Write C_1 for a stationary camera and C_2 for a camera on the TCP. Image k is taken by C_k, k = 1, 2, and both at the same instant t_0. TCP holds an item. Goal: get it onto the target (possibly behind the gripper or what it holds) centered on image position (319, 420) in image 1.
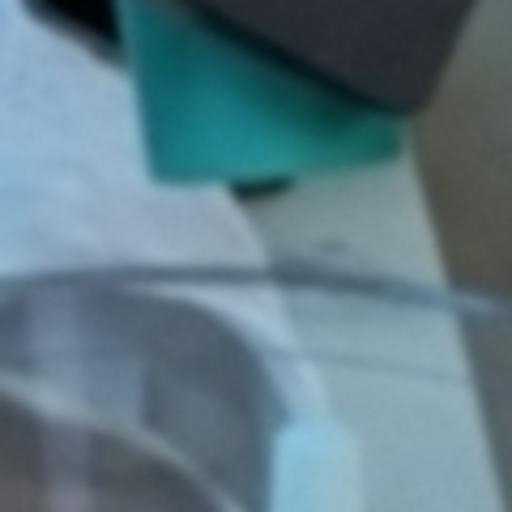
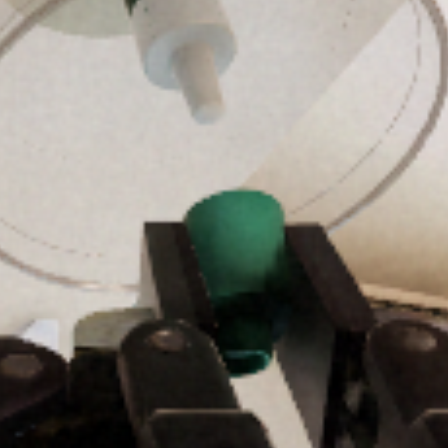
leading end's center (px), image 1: (278, 173)
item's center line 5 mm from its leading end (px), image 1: (269, 105)
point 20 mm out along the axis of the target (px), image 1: (330, 162)
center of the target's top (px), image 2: (211, 119)
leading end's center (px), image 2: (231, 217)
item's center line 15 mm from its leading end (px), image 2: (235, 293)
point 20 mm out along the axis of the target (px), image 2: (242, 207)
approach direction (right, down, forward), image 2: [-0.20, -0.80, 0.56]
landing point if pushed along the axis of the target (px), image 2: (203, 134)
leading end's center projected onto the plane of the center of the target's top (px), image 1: (270, 420)

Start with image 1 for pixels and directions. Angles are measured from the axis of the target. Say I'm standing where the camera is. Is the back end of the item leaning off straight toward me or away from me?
Away

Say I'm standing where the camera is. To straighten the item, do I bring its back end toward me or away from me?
Toward

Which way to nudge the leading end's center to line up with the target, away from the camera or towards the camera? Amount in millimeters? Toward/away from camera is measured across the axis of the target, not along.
1 mm away

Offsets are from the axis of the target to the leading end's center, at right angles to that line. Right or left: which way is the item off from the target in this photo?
It's off to the left.

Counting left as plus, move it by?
-4 mm

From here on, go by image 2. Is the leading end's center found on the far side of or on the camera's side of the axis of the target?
far side

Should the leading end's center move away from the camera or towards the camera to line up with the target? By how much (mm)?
3 mm towards
